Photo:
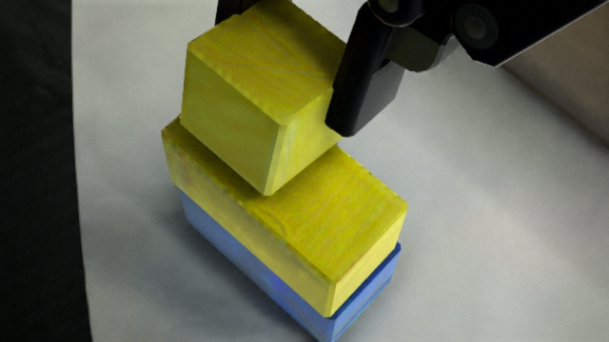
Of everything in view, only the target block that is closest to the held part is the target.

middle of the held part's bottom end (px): x=263, y=129
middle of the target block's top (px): x=282, y=167
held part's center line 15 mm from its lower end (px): x=271, y=88
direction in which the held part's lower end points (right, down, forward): [-0.17, 0.59, 0.79]
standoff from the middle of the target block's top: 0.57 cm
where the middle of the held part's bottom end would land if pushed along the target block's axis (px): x=263, y=140
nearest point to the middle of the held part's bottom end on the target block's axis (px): x=282, y=157
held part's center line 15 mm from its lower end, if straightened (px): x=262, y=98

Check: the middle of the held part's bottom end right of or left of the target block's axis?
left

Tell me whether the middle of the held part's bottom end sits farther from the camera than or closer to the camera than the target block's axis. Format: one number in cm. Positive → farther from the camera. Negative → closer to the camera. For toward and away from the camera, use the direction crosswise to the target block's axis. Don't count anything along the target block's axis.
0.76

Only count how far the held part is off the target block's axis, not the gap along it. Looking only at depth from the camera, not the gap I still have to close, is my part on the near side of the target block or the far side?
It's on the far side.

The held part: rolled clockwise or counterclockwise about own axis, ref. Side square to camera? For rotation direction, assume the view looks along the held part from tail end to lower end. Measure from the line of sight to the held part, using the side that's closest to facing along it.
clockwise

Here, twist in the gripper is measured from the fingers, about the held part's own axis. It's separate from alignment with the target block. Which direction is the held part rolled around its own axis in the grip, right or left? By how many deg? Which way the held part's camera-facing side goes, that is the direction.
2 deg left

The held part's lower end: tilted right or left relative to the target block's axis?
left

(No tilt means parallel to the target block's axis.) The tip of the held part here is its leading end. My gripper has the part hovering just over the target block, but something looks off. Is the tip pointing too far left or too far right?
Too far left.

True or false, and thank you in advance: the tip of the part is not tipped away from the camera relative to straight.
True
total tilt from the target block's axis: 13 deg
